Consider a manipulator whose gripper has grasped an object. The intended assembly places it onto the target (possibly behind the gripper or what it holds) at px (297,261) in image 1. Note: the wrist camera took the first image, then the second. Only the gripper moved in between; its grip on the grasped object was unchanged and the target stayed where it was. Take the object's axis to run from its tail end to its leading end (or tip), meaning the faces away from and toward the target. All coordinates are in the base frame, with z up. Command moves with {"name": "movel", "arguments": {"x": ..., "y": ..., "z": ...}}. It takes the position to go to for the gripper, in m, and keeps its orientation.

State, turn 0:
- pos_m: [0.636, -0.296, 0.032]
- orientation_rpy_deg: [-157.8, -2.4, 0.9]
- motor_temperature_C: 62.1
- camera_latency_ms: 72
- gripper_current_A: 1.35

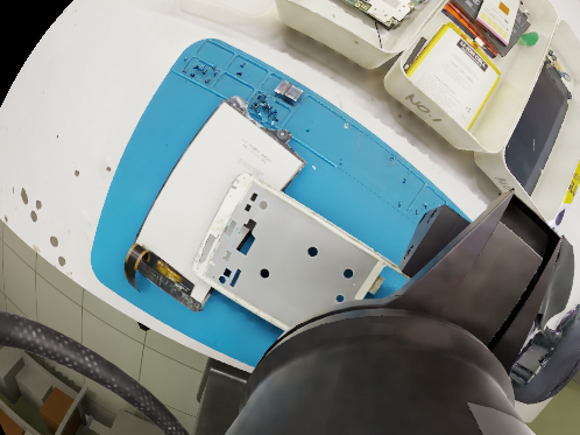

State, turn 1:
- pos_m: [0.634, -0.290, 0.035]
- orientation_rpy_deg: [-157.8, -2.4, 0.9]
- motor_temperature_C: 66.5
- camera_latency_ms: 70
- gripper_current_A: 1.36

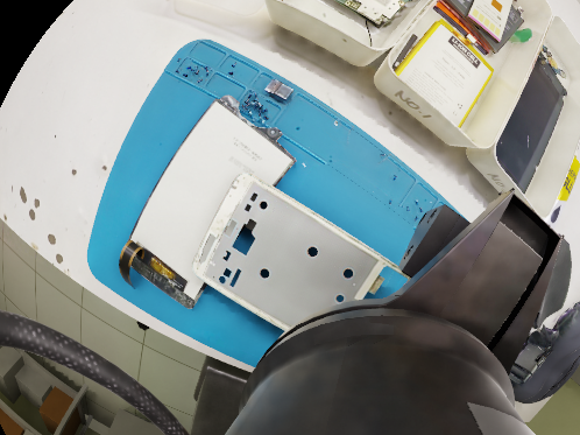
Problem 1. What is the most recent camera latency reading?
70 ms
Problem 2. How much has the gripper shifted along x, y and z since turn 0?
[-0.002, 0.006, 0.003]
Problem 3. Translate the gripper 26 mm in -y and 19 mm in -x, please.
{"name": "movel", "arguments": {"x": 0.615, "y": -0.316, "z": 0.035}}
